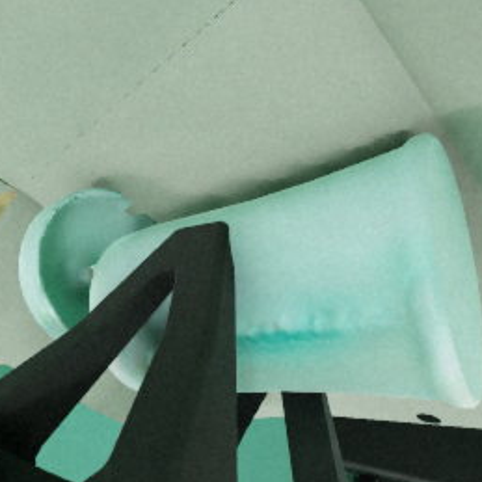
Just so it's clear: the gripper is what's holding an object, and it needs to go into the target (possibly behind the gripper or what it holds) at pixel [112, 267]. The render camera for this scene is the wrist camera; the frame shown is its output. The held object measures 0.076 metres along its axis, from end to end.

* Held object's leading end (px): [148, 311]
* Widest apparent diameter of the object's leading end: 160 px
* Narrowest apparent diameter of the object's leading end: 104 px
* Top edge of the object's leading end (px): [131, 234]
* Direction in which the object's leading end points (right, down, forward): [-0.73, 0.13, 0.67]
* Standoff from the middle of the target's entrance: 9.8 mm
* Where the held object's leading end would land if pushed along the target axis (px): [130, 315]
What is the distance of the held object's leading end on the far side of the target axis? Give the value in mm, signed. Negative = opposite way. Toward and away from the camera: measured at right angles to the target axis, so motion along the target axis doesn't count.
2.0
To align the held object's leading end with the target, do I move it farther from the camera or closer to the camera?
Closer
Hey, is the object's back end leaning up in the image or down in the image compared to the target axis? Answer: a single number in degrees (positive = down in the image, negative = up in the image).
2
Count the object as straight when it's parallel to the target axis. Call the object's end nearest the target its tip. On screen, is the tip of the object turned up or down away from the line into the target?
up
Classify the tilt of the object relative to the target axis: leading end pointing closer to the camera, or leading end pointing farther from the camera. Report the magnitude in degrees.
11° closer
